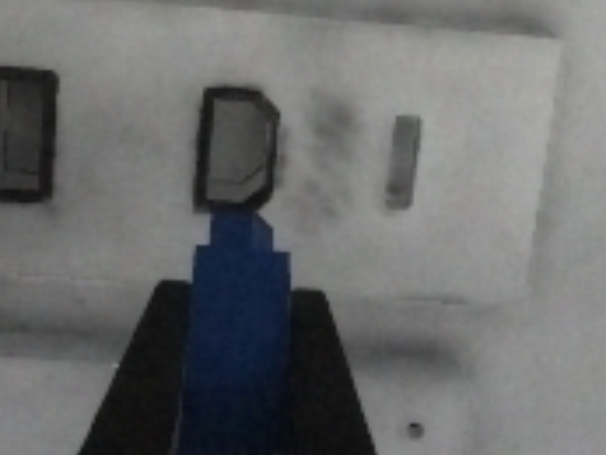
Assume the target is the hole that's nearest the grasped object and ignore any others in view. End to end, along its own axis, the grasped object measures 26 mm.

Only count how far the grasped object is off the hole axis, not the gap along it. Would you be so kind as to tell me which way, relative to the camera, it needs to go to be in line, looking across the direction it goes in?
Toward the camera
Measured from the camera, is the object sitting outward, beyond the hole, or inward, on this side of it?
Outward
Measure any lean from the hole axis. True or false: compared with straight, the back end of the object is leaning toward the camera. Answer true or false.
false
